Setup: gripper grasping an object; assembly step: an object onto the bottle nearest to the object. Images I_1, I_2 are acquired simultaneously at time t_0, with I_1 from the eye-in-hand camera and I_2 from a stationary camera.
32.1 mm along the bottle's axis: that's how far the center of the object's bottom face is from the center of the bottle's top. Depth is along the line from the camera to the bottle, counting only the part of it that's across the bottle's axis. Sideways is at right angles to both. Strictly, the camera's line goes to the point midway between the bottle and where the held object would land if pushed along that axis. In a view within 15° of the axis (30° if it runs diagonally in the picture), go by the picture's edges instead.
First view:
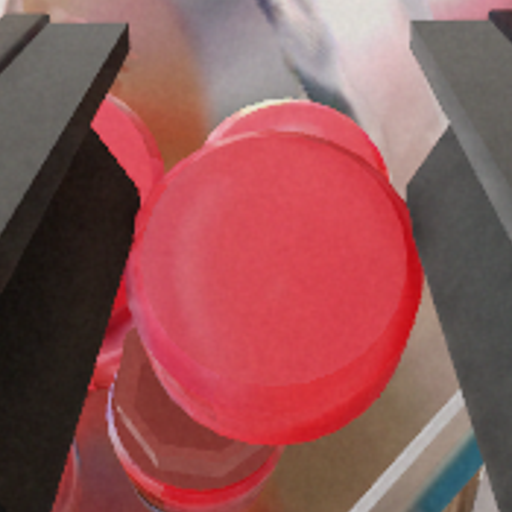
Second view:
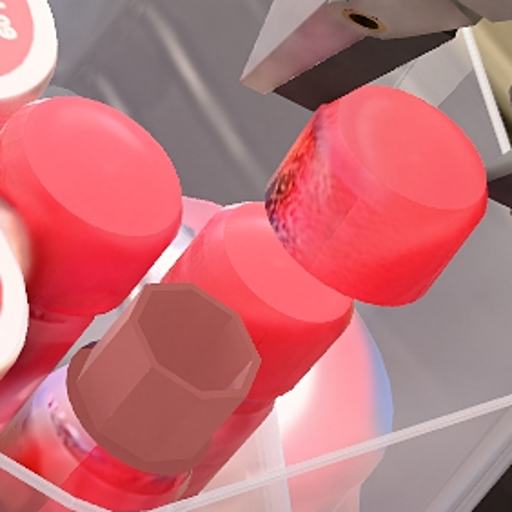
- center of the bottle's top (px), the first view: x=201, y=377
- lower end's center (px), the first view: x=275, y=315
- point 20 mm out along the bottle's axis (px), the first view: x=202, y=345
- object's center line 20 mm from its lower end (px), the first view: x=274, y=254
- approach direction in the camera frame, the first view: [-0.09, 0.23, 0.97]
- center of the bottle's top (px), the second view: x=196, y=339
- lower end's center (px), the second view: x=349, y=235
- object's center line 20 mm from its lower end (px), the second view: x=414, y=143
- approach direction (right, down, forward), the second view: [-0.54, 0.60, 0.58]
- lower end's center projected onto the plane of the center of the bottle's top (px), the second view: x=240, y=360
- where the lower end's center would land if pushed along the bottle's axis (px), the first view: x=260, y=373

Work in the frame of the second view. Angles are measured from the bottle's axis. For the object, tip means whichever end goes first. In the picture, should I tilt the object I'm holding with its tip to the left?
Yes

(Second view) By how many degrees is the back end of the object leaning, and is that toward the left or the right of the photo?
4°, toward the left.

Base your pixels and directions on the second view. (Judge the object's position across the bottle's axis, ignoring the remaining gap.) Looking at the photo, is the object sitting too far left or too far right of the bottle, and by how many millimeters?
Too far right, 7.3 mm

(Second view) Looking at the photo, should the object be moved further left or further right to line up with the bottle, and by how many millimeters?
Further left, 7.3 mm
